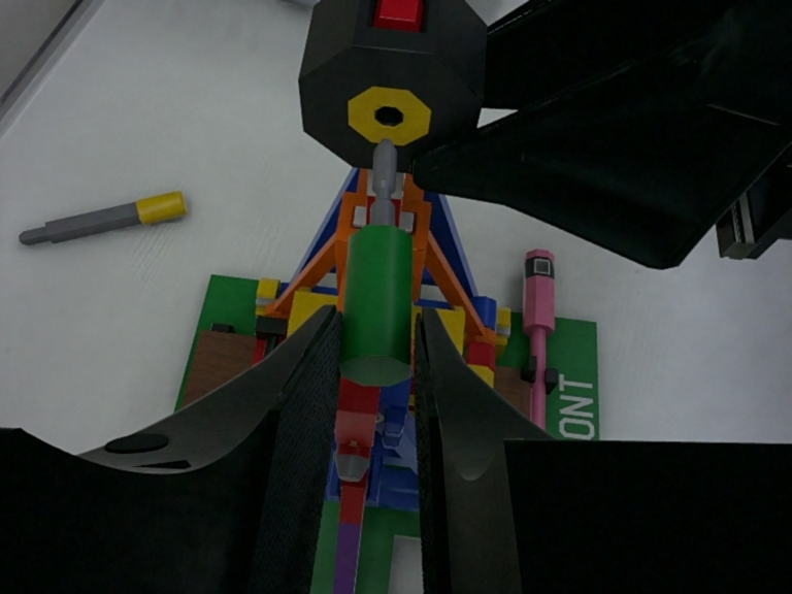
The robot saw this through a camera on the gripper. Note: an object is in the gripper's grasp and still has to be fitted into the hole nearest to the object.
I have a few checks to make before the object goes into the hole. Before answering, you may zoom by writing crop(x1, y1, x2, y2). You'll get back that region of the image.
crop(310, 60, 500, 250)
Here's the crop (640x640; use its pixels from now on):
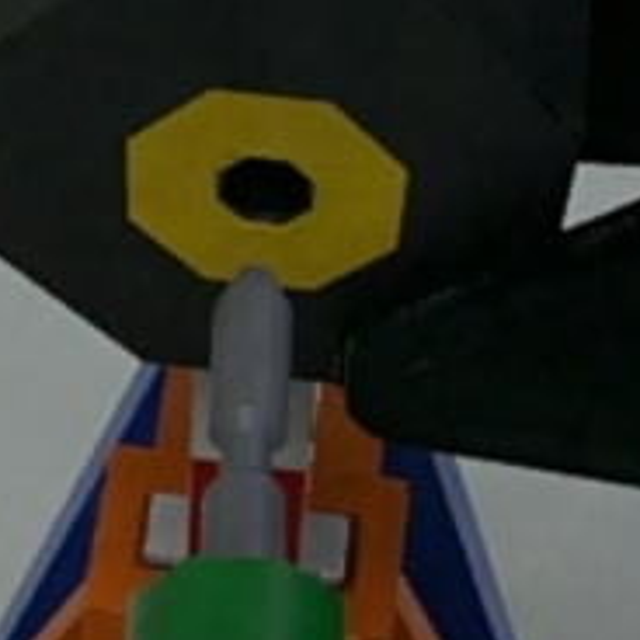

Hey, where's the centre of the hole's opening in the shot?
[265, 194]

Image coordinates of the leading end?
[255, 275]

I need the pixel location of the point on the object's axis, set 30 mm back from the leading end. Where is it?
[240, 582]

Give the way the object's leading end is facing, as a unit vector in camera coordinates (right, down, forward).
[0.03, -0.85, 0.53]

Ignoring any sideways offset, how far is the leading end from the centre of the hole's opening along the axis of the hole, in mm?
8.7 mm

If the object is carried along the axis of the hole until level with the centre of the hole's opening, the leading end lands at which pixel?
[265, 189]

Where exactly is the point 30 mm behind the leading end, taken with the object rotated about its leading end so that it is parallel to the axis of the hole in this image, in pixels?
[215, 603]

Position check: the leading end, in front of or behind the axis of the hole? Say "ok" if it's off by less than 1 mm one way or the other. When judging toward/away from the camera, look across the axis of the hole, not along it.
ok

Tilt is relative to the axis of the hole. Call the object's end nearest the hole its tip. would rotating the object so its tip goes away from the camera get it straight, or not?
no

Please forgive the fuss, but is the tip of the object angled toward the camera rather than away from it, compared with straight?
No

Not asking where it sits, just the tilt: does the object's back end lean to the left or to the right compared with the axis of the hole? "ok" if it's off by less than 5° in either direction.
ok

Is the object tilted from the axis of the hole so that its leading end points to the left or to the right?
Left

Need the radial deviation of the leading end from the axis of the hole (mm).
0.5 mm
